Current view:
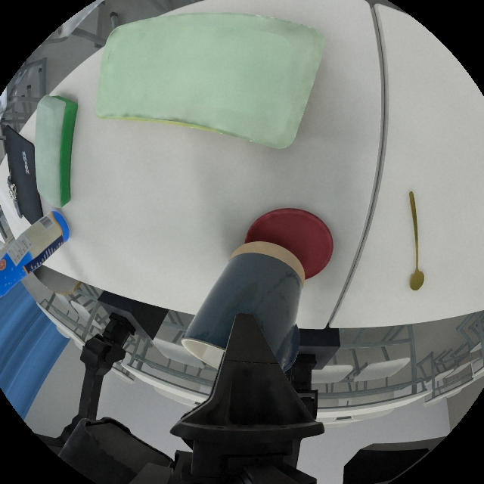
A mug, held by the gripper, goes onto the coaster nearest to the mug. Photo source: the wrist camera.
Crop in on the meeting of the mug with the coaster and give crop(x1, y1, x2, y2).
crop(180, 160, 400, 380)
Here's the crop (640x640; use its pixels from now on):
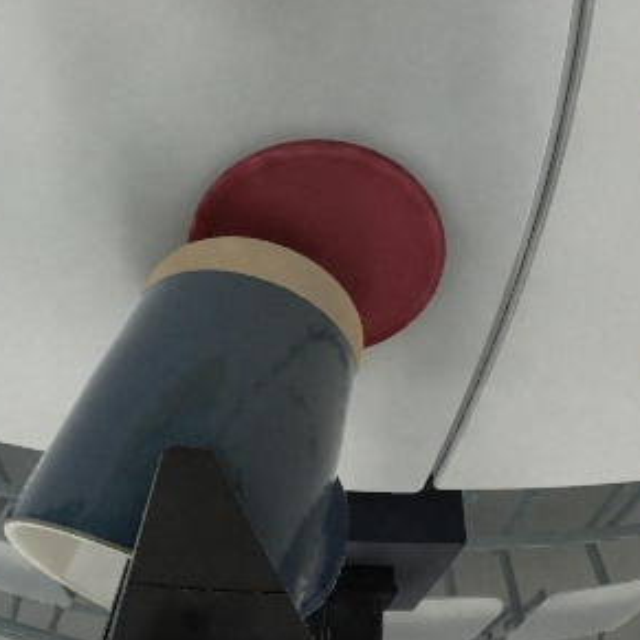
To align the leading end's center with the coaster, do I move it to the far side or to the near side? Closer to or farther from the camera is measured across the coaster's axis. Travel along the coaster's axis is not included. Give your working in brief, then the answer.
Leading end at (255, 319), coaster at (316, 265)
Gap along the axis ≈ 9.3 mm
Pushed straight on, it lands at (257, 301)
Its miss has a component of 41.2 px to the far side
Scale that way ≈ 2.21 px/mm
Offset = 41.2 / 2.21 = 18.6 mm
Answer: Near side
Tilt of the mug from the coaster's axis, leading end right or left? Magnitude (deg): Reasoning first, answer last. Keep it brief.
Leading end at (255, 319)
50 mm back along its center line: (208, 436)
If it were straight, that would be at (236, 435)
The difference has a component of 28.3 px left
At about 3.41 px/mm, that's 28.3 / 3.41 = 8.3 mm
Its back end leans asin(8.3 / 50) = 10° that way, so its leading end points right
Answer: Right, 10°
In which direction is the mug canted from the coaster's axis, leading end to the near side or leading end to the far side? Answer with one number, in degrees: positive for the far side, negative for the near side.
-4
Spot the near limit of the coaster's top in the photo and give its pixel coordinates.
(329, 143)
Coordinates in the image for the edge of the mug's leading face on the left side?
(157, 296)
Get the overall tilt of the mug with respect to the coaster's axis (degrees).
10°
